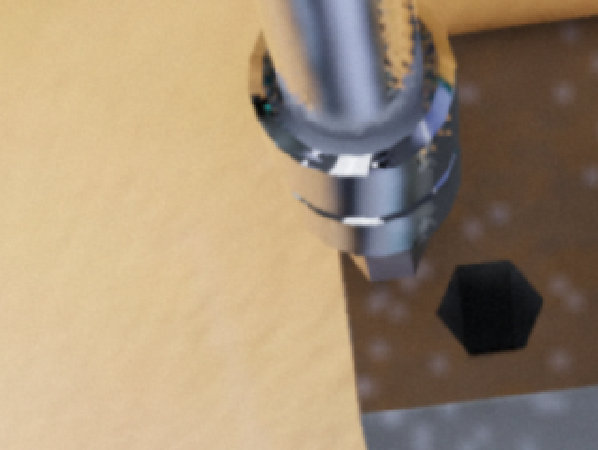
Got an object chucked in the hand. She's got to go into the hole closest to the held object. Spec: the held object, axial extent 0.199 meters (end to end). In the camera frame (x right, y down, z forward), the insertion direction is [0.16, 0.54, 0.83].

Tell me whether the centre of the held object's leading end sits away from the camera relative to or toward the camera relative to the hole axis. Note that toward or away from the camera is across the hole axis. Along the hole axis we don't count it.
toward
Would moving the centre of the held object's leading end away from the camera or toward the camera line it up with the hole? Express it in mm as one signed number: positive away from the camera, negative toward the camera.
0.8
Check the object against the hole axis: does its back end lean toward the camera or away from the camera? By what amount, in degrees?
toward, 12°
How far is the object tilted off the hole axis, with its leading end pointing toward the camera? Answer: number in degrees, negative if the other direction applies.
-12
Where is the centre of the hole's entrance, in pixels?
(490, 306)
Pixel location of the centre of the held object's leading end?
(387, 244)
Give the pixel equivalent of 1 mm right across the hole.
11.9
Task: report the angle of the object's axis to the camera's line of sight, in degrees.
14°
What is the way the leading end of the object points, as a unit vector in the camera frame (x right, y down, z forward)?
[0.15, 0.36, 0.92]
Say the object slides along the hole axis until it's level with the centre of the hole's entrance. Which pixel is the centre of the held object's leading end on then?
(400, 324)
